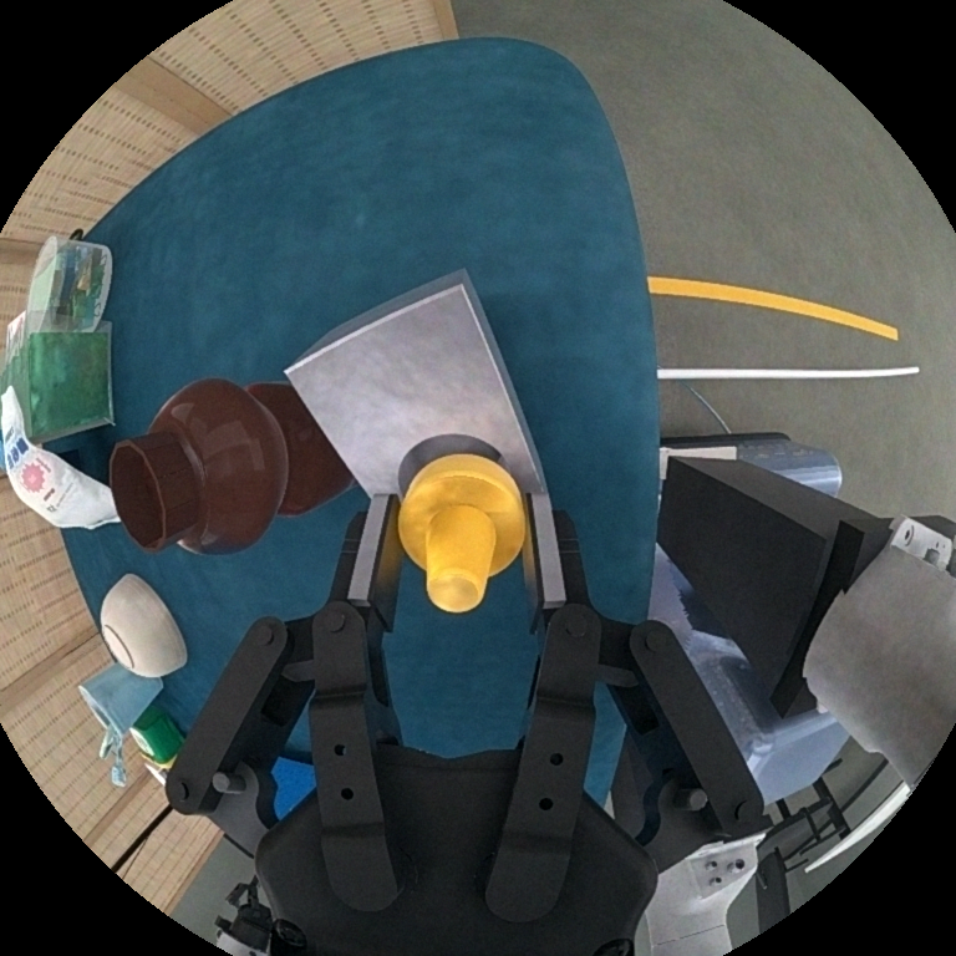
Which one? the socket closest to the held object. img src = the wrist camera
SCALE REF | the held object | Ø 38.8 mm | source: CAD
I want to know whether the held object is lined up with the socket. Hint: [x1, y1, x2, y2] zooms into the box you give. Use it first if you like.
[280, 320, 580, 620]
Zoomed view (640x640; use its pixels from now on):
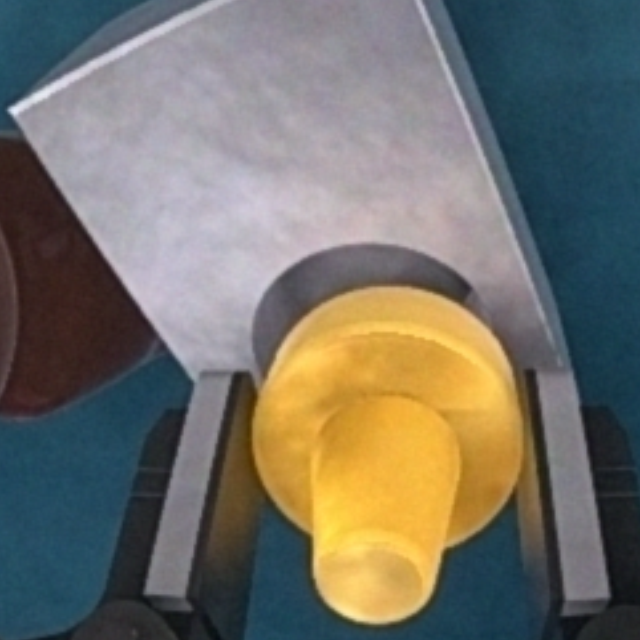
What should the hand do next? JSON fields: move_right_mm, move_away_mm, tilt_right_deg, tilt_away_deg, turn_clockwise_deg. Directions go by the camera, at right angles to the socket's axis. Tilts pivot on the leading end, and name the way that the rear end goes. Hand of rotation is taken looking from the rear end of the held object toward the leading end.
{"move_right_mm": -3.6, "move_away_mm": -3.9, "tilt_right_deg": 2, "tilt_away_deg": 15, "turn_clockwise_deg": 0}
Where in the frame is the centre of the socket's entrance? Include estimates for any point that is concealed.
(371, 347)
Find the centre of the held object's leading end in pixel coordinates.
(392, 398)
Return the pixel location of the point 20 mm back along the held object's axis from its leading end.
(385, 465)
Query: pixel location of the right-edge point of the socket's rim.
(492, 351)
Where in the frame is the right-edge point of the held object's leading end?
(513, 405)
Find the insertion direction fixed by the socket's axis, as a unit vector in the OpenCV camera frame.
[-0.02, -0.62, 0.79]
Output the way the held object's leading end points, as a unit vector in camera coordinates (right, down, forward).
[0.01, -0.39, 0.92]
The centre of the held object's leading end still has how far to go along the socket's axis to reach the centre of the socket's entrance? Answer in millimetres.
8 mm
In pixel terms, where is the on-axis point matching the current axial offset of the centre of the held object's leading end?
(370, 379)
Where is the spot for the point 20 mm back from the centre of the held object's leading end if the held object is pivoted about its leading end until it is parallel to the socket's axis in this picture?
(390, 494)
